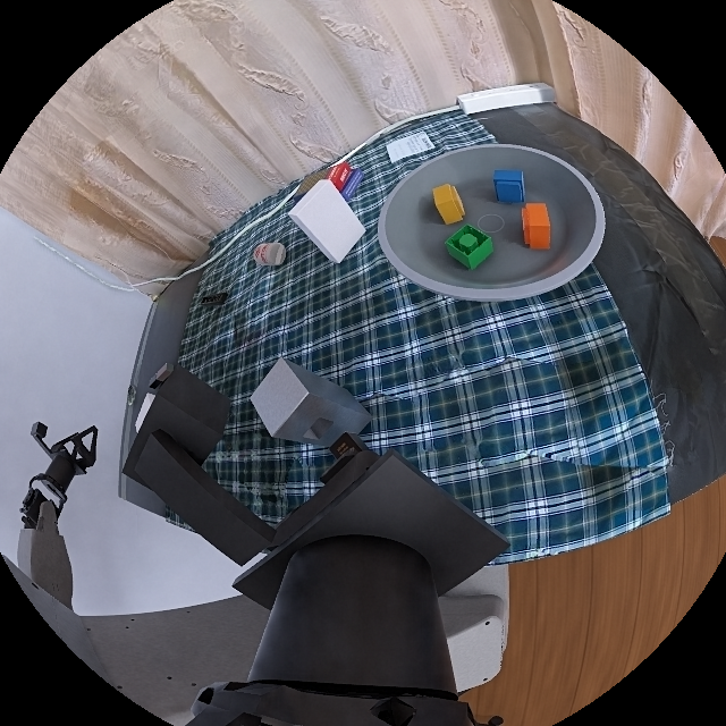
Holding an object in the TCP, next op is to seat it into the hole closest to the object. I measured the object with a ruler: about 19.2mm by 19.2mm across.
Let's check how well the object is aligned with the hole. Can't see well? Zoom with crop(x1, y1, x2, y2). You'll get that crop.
crop(280, 370, 400, 490)
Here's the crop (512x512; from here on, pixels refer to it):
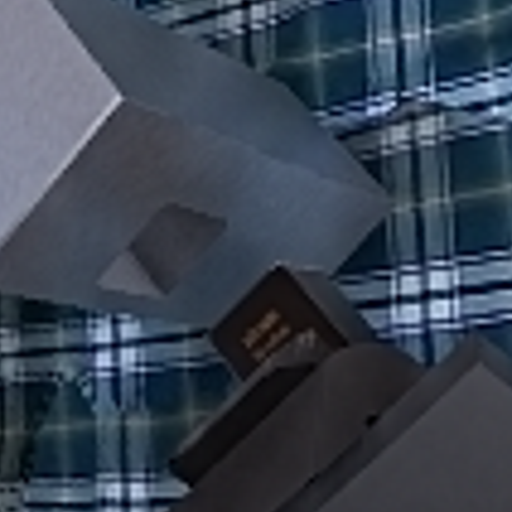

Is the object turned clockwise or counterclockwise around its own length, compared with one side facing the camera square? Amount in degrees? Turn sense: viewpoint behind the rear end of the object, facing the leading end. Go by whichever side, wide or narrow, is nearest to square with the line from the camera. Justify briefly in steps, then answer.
Across its leading end, its midline runs from (226, 334) to (298, 262)
Square to the camera, that would run from (219, 332) to (304, 265)
So it's rolled about 20° counterclockwise
Answer: counterclockwise, 20°

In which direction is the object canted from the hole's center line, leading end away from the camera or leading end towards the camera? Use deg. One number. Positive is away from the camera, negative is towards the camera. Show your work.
Leading end at (261, 299)
10 mm back along its center line: (297, 342)
If it were straight, that would be at (295, 340)
The difference has a component of 2.9 px away from the camera
At about 2.37 px/mm, that's 2.9 / 2.37 = 1.2 mm
Its rear end leans asin(1.2 / 10) = 7° that way, so its leading end points towards the camera
Answer: -7

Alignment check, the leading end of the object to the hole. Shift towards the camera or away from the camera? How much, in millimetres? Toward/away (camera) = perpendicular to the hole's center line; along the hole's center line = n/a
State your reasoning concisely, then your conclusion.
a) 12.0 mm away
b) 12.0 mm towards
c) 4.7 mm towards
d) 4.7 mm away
Leading end at (261, 299), hole at (164, 253)
Gap along the axis ≈ 16.4 mm
Pushed straight in, it lands at (210, 235)
Its miss has a component of 13.5 px away from the camera
Scale that way ≈ 2.86 px/mm
Offset = 13.5 / 2.86 = 4.7 mm
Answer: c

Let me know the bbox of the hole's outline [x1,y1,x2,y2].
[93, 201, 231, 299]

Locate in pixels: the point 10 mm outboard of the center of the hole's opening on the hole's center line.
(194, 293)

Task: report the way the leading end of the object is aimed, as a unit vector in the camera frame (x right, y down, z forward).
[-0.62, -0.63, 0.47]

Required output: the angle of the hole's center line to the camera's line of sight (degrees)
59°
